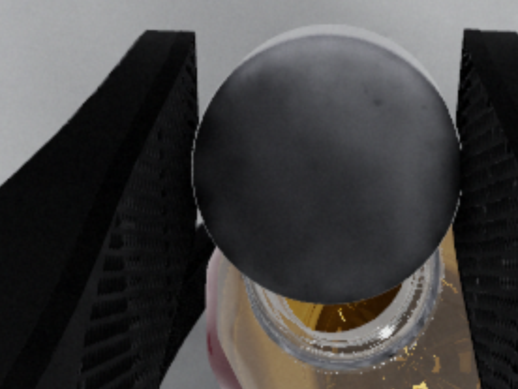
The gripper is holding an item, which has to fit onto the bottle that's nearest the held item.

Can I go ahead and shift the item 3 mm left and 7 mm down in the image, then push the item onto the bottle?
No. Tilt the item's top 4° left and 26° up in the image, pivoting on its lower end. Then make that move, and slide it straight on.

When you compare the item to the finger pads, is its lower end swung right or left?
Right

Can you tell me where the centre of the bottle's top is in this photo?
(332, 246)

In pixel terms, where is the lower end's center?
(329, 147)

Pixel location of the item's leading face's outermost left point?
(206, 153)

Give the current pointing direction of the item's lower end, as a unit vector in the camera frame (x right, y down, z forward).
[0.04, -0.01, 1.00]

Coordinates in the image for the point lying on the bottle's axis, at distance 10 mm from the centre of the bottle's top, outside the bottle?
(323, 233)

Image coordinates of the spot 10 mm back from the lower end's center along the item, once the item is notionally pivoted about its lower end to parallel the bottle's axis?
(319, 125)

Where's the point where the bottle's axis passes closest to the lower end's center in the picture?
(307, 210)
